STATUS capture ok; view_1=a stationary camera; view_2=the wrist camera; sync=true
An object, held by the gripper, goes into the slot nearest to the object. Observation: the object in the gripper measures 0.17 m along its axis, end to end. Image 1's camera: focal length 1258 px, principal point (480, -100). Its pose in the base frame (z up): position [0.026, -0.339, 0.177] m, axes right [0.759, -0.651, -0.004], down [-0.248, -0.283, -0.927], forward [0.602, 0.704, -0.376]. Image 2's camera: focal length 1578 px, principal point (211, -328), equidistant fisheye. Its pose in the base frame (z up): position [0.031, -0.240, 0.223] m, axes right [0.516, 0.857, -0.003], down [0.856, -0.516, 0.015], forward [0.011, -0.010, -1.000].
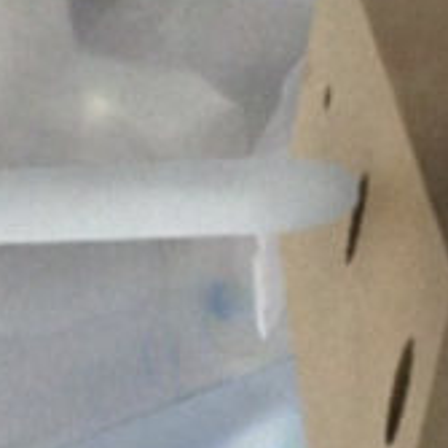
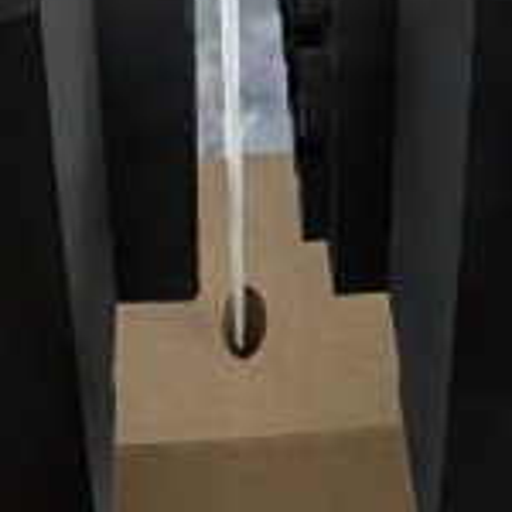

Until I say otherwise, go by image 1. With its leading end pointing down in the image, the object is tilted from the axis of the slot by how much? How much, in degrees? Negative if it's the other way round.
-5

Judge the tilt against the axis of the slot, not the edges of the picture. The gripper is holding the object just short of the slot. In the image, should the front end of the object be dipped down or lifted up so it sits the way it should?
down

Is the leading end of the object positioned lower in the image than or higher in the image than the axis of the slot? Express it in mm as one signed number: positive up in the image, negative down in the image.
2.2

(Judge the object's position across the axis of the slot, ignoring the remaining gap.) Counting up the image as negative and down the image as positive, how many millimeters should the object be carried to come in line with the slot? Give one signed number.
+2.2 mm

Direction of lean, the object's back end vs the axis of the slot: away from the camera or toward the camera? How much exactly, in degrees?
away, 5°

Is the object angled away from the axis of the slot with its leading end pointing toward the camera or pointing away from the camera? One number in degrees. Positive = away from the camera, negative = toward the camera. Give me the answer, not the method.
-5

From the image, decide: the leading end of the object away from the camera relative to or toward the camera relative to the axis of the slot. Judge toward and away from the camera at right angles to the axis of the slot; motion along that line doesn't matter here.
toward

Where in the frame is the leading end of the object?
(358, 192)

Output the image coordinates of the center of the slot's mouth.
(356, 218)

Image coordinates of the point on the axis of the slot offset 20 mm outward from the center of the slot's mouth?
(113, 206)

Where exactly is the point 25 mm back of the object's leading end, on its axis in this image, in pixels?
(45, 205)

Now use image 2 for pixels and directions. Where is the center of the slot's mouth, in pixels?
(244, 321)

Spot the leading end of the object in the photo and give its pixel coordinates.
(239, 340)

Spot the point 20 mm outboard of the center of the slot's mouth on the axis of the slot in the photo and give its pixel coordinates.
(231, 97)

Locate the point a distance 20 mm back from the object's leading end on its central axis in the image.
(232, 95)

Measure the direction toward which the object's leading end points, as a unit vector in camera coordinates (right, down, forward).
[0.03, 0.99, 0.11]

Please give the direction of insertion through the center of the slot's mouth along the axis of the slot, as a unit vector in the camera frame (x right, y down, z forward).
[0.06, 0.97, 0.24]

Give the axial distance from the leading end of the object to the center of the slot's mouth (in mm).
0.5 mm

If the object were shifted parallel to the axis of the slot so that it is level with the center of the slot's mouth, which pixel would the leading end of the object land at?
(240, 344)

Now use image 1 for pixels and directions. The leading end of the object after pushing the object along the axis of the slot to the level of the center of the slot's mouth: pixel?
(363, 192)

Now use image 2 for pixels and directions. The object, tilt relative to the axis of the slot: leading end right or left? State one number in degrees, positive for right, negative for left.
-1

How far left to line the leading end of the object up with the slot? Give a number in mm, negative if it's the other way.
-0.4

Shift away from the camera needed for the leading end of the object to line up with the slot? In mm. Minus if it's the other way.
2.9
